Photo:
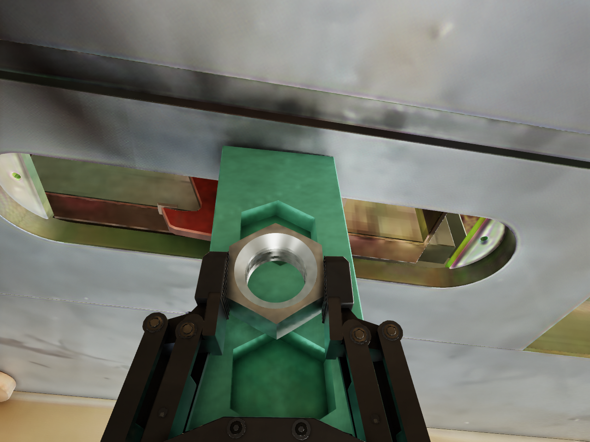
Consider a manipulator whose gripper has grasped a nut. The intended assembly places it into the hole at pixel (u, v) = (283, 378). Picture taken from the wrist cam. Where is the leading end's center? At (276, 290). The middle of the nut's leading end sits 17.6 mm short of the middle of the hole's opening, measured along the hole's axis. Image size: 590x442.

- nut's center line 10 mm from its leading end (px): (276, 279)
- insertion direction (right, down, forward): [-0.16, 0.67, 0.72]
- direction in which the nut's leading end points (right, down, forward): [-0.03, 0.53, 0.84]
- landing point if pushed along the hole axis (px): (270, 313)
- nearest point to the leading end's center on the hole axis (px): (290, 357)
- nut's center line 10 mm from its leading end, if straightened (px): (279, 275)
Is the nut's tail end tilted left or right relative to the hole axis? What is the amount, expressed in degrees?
5° left
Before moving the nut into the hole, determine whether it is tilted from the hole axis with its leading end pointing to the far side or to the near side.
far side
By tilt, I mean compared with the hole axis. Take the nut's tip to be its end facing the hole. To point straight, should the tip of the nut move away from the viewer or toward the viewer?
toward
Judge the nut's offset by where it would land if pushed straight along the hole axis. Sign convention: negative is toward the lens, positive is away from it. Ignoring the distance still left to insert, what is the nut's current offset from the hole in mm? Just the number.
24.4
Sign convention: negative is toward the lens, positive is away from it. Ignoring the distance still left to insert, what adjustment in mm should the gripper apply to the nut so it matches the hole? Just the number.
-24.4
